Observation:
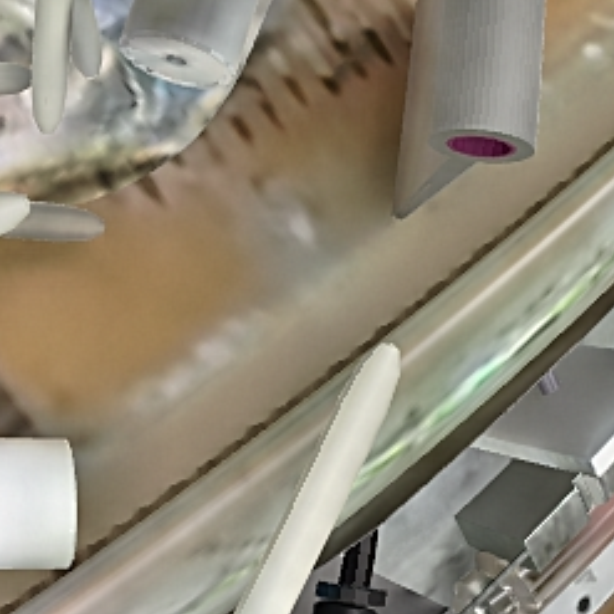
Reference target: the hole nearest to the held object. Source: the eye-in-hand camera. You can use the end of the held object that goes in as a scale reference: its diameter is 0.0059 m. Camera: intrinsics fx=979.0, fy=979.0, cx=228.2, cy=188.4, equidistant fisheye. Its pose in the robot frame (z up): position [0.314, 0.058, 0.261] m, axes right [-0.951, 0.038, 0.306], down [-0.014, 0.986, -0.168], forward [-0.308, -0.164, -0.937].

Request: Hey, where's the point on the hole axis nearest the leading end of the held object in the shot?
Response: (456, 359)
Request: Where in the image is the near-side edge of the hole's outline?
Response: (483, 137)
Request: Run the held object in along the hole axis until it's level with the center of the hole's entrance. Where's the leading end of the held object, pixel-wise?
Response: (420, 114)
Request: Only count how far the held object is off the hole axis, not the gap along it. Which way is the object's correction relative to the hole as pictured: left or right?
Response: Right
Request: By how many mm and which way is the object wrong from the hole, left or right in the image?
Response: 8 mm left
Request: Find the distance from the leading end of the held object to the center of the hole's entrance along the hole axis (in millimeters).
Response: 28
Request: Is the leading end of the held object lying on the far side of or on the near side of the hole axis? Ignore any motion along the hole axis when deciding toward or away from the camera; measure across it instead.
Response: near side
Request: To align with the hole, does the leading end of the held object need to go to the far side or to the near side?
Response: far side
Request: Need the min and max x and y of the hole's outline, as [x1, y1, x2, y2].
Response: [451, 137, 511, 156]
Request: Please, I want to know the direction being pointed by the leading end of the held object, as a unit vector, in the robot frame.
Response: [-0.41, -0.89, 0.21]
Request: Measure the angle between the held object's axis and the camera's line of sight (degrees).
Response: 90
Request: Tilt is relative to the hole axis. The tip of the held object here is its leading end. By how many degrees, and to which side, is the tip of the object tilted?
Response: 17° to the right
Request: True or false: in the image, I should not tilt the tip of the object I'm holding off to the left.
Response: False
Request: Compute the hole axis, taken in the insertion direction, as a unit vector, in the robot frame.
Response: [-0.21, -0.98, 0.00]
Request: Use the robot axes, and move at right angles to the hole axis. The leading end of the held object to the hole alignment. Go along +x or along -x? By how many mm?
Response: 12 mm -x
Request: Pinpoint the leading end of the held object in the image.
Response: (391, 343)
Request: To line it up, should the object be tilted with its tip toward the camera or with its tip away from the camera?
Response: Tilt it 5° with its tip away from the camera.
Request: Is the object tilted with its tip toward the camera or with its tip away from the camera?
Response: It's tilted 5° with its tip toward the camera.
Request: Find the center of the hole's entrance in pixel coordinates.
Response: (481, 147)
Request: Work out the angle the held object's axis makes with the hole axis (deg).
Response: 17
